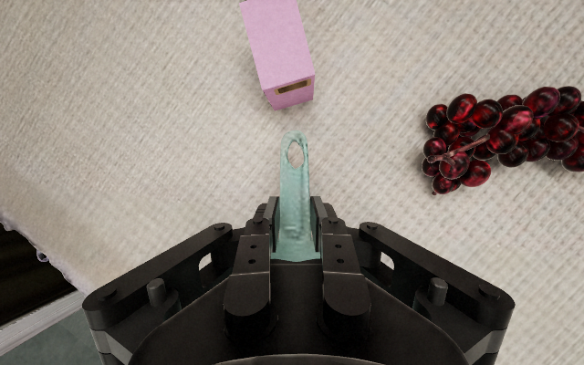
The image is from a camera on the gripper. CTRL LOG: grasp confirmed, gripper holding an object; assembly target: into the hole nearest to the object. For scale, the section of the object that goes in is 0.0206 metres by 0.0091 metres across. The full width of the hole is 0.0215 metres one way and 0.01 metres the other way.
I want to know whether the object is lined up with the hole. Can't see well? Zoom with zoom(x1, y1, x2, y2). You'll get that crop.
zoom(210, 60, 390, 240)
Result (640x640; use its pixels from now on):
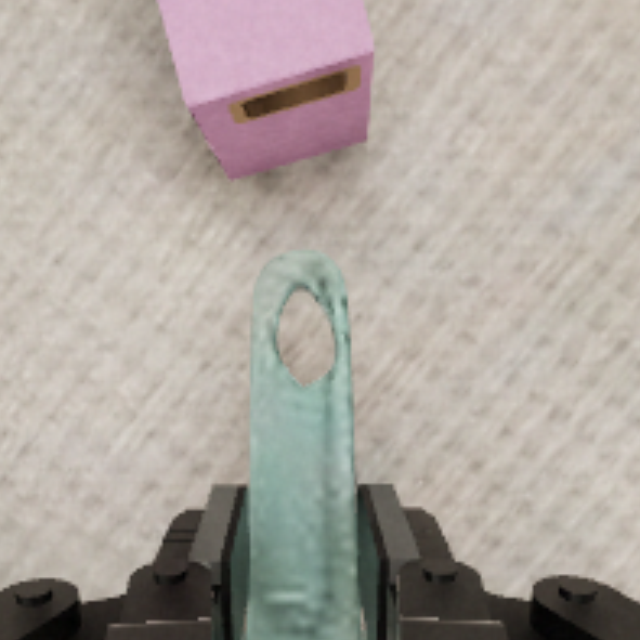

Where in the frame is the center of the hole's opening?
(295, 96)

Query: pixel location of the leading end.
(301, 252)

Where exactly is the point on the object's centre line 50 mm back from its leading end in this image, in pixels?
(304, 502)

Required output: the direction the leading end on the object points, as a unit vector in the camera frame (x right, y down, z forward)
[-0.01, -1.00, -0.04]

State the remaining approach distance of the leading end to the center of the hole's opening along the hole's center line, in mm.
30.6 mm

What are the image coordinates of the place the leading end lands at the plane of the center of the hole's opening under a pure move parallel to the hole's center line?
(261, 101)

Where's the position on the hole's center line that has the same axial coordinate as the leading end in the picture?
(334, 245)

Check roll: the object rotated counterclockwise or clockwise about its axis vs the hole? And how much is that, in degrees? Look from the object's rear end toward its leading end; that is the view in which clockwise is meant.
clockwise, 4 degrees

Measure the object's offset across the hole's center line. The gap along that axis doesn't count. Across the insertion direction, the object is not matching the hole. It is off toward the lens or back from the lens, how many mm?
Toward the lens, 2.7 mm.

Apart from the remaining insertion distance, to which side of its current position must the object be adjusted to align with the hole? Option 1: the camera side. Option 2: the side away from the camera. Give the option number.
2
